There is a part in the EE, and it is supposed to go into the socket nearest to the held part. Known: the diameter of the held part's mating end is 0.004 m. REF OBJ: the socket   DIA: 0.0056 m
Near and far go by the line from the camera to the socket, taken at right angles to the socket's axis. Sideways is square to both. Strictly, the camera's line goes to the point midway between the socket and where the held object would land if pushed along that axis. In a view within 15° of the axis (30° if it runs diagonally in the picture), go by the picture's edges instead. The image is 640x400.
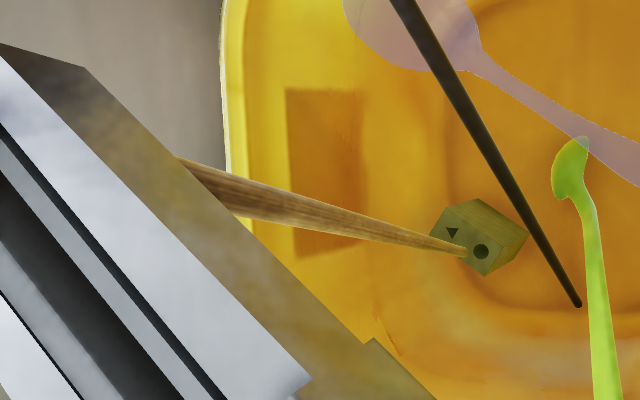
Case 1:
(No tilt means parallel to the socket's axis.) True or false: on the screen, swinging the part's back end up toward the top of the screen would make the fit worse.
True
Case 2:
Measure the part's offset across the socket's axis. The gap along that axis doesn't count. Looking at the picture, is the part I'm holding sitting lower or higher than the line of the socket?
higher
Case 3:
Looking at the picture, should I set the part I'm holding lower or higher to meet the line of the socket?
lower
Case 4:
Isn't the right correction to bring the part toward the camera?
Yes
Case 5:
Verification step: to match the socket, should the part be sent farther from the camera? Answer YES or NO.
NO
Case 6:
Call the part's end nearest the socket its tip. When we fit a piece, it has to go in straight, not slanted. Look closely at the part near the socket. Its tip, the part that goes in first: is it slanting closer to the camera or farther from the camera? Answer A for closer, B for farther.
B
